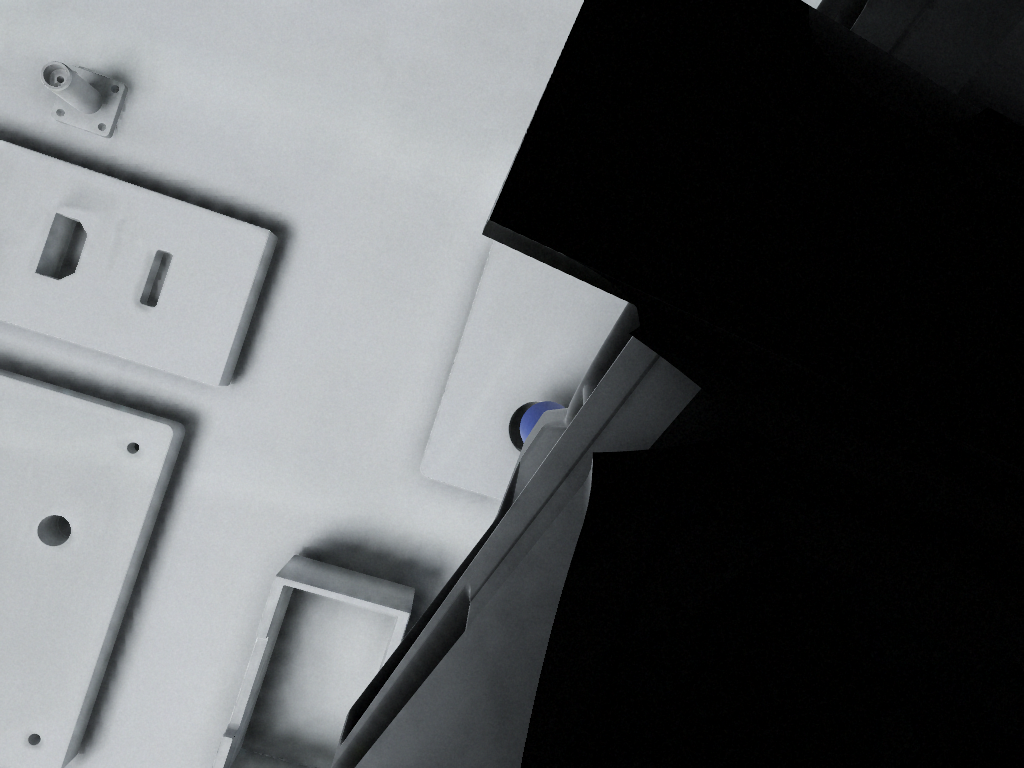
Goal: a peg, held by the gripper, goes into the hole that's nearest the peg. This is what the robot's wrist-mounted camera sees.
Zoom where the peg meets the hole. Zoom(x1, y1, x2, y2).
zoom(490, 350, 610, 470)
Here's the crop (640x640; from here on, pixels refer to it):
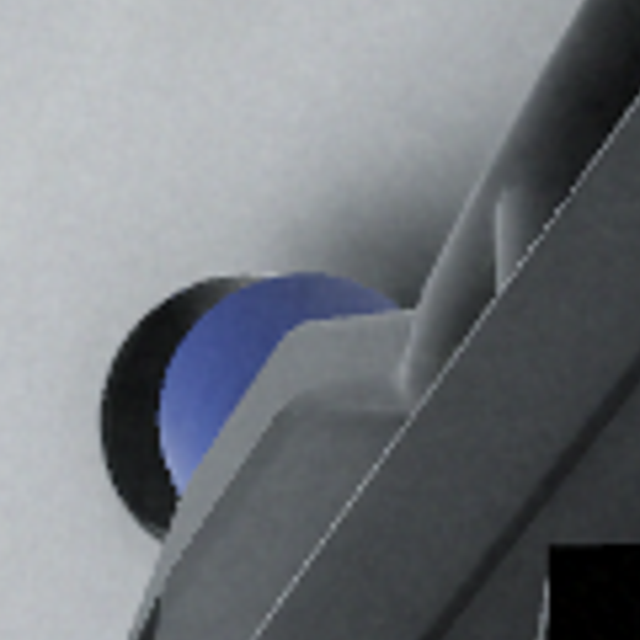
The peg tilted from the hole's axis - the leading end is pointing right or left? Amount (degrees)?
Can't tell exactly from this view: somewhere between 17° left and 11° right. I'd look again from closer, or from another side.
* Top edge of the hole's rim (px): x=248, y=273
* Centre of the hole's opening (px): x=248, y=421
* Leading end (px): x=301, y=412
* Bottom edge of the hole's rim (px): x=248, y=569
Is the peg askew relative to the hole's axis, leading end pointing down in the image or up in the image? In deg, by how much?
Hard to tell from this view: somewhere between 21° up and 7° down. A closer look or another angle would help.
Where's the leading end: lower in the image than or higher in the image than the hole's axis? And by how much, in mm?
1.4 mm higher
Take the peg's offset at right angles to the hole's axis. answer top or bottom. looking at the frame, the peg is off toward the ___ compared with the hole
top
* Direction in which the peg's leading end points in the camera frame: [-0.11, -0.18, 0.98]
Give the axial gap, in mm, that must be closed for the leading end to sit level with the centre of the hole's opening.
Unclear when looking along the axis: about 3 to 22 mm. A look from the side would settle it.
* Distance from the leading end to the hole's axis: 1.9 mm
